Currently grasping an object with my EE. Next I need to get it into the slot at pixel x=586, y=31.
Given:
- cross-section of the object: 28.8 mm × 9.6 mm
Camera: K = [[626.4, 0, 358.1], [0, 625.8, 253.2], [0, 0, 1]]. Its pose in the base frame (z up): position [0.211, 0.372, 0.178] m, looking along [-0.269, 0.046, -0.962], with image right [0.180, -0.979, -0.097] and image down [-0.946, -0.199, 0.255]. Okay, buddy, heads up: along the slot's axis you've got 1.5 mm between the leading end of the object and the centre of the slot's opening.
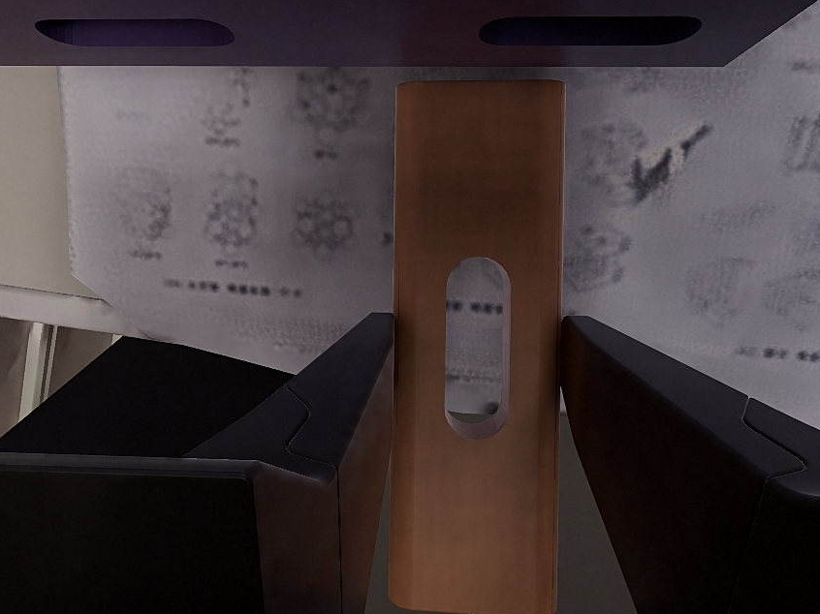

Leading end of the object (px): (479, 87)
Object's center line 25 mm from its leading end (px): (476, 231)
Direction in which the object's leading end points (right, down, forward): [0.01, -1.00, -0.01]
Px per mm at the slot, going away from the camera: 2.9
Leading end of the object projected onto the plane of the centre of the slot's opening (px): (479, 79)
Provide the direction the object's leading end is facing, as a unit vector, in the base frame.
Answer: [0.95, 0.18, -0.25]
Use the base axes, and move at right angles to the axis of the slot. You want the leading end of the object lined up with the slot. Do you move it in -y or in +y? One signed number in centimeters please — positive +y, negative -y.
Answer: -1.1
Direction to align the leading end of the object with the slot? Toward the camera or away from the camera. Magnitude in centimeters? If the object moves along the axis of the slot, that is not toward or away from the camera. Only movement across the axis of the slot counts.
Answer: Toward, 1.8 cm
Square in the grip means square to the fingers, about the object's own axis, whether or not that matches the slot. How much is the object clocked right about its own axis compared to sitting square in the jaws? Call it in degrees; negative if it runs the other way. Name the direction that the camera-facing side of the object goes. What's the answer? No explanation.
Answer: -2
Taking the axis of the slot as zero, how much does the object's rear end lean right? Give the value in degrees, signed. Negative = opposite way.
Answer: 0
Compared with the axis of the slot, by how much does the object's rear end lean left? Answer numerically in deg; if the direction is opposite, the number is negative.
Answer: 0
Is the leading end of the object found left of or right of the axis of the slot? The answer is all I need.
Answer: Left
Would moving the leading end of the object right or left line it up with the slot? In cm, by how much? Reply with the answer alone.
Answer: Right, 1.6 cm
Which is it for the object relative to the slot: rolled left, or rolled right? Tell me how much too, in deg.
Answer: 0°
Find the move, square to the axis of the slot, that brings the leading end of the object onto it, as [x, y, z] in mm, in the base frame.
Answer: [8.2, -11.3, 19.6]
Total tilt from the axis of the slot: 3°
